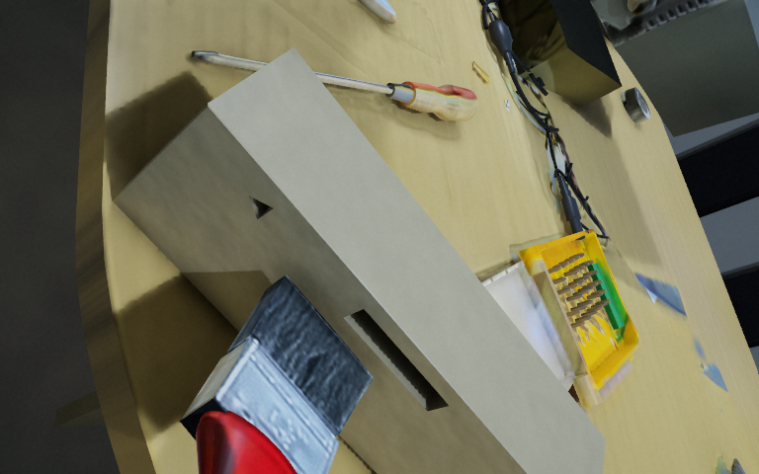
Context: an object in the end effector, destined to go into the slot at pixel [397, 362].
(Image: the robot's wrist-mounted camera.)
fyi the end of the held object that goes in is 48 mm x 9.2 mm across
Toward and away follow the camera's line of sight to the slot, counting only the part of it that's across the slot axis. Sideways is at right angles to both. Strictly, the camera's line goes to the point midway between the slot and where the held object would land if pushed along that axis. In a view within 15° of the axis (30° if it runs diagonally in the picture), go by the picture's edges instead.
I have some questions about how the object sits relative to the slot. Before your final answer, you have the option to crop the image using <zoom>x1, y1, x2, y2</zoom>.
<zoom>30, 14, 490, 474</zoom>
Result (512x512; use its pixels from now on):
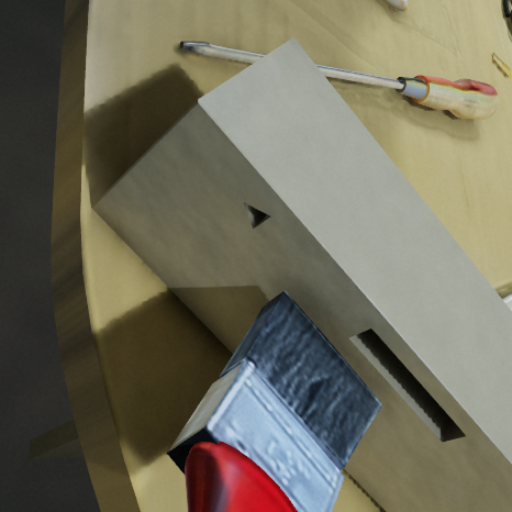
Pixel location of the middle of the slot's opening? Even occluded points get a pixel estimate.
(408, 387)
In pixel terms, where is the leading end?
(324, 355)
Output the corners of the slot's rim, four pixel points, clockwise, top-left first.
(348, 338), (371, 328), (466, 436), (442, 442)
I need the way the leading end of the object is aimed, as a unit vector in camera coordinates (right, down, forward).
[0.13, -0.29, 0.95]
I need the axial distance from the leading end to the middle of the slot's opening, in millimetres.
7.6 mm
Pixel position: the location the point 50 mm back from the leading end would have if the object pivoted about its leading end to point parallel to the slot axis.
(238, 489)
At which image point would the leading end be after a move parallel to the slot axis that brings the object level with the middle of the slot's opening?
(334, 339)
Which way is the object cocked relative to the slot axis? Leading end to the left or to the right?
left
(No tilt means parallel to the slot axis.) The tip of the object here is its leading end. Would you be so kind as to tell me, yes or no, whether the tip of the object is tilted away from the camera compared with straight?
Yes
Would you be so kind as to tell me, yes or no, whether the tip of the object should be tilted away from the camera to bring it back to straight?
No
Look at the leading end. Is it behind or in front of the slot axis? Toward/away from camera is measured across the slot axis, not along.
in front
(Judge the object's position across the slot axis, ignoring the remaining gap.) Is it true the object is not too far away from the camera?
Yes
